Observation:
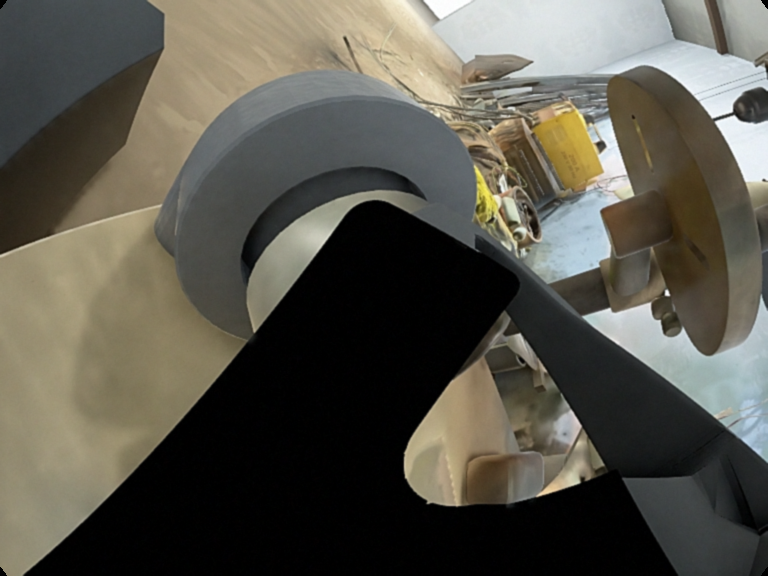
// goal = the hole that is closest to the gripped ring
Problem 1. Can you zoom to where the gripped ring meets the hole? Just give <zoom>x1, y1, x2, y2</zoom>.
<zoom>180, 70, 510, 400</zoom>
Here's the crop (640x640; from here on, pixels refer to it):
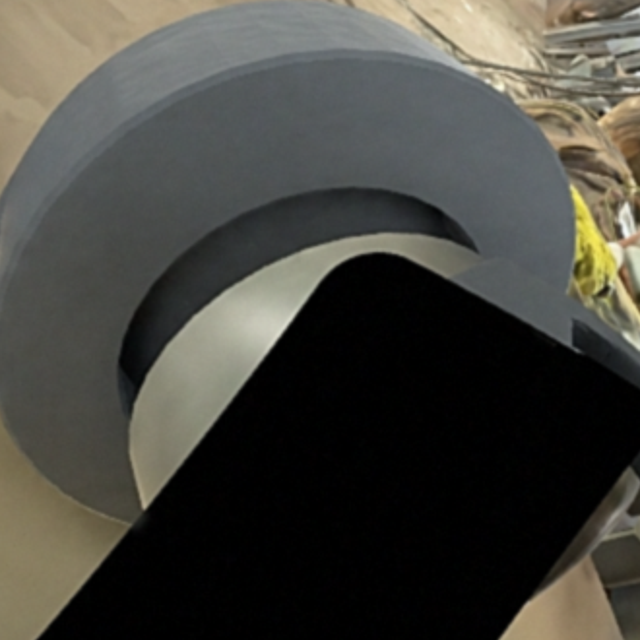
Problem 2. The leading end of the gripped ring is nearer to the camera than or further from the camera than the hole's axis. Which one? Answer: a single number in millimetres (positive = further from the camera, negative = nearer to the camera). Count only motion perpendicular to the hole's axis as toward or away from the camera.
-2.5
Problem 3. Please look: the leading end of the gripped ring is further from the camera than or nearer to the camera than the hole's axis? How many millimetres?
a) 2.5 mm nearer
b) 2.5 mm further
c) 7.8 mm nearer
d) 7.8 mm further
a
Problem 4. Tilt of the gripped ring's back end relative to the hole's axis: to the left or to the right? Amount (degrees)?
2° right
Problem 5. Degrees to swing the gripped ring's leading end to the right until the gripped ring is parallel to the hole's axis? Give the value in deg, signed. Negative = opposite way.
2
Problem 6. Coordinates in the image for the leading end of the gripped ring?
(336, 409)
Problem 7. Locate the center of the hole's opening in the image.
(314, 360)
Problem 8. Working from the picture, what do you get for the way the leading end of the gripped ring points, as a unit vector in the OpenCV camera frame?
[-0.43, -0.73, 0.53]
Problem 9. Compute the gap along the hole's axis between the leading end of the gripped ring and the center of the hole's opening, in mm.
11.7
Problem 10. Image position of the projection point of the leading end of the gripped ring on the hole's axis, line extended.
(342, 419)
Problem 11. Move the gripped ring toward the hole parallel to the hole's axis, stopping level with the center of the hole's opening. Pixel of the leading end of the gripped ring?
(308, 350)
